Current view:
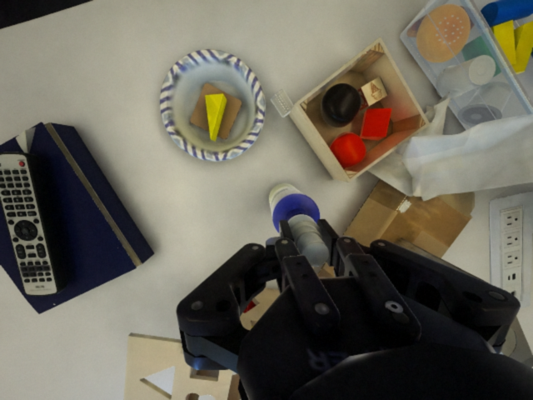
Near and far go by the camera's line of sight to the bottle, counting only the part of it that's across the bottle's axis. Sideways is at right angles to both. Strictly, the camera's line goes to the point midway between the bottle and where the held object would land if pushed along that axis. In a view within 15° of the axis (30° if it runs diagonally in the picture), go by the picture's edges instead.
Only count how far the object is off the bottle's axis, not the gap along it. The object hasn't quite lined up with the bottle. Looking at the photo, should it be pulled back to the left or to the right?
It should be pulled back to the right.
